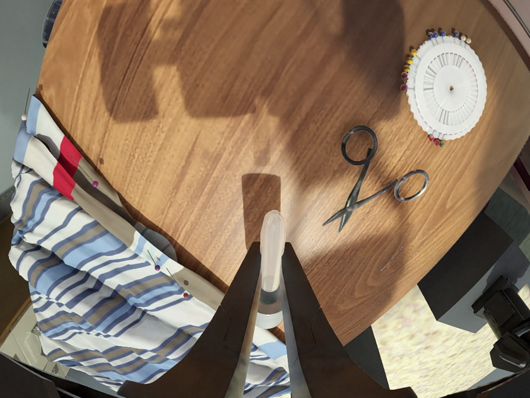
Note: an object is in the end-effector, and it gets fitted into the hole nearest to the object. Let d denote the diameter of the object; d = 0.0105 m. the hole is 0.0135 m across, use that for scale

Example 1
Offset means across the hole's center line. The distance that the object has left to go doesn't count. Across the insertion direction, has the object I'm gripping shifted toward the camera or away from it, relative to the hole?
It has shifted away from the camera.
